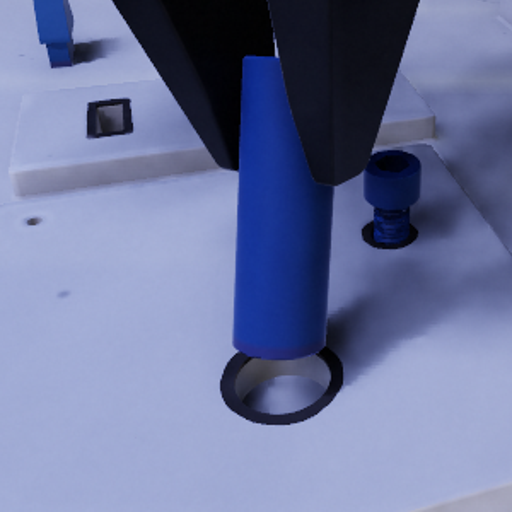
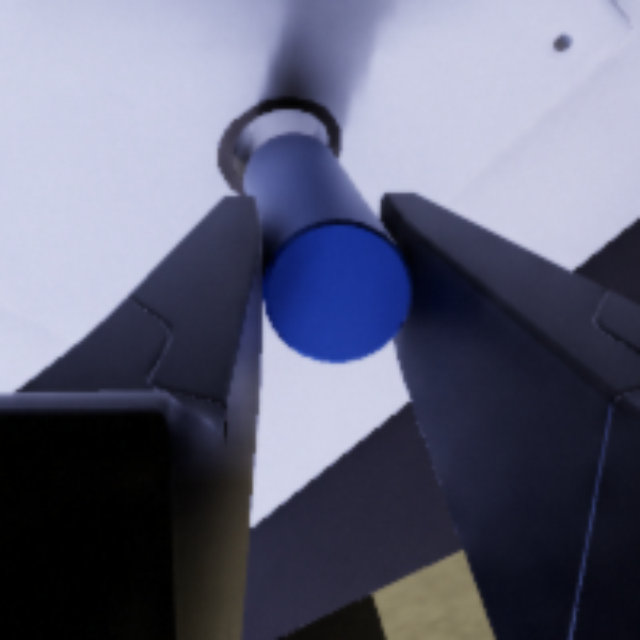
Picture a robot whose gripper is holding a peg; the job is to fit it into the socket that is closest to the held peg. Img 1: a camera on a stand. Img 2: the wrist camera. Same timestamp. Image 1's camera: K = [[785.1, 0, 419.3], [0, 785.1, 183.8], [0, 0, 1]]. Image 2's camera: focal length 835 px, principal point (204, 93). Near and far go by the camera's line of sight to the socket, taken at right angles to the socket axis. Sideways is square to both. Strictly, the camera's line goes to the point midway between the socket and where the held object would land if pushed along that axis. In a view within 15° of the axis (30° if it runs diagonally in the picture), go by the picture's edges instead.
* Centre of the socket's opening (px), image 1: (282, 377)
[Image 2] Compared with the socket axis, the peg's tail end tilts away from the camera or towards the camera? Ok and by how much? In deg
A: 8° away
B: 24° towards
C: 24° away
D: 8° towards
B
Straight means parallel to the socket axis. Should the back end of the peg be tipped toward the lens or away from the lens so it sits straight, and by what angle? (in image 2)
Away from the lens, 24°
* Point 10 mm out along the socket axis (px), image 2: (295, 186)
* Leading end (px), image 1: (279, 345)
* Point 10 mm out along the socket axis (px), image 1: (279, 335)
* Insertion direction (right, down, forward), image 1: [-0.03, 0.85, 0.52]
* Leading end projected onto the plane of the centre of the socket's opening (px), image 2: (281, 153)
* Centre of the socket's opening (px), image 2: (281, 152)
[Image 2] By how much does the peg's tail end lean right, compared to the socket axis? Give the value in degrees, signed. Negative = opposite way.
0
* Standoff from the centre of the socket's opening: 8 mm
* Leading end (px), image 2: (292, 180)
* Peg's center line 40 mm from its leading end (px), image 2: (323, 262)
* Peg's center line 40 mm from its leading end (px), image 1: (289, 115)
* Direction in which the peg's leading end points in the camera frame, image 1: [-0.06, 0.99, 0.13]
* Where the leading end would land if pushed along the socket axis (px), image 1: (282, 378)
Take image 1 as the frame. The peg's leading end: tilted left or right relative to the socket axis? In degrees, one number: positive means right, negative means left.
-7
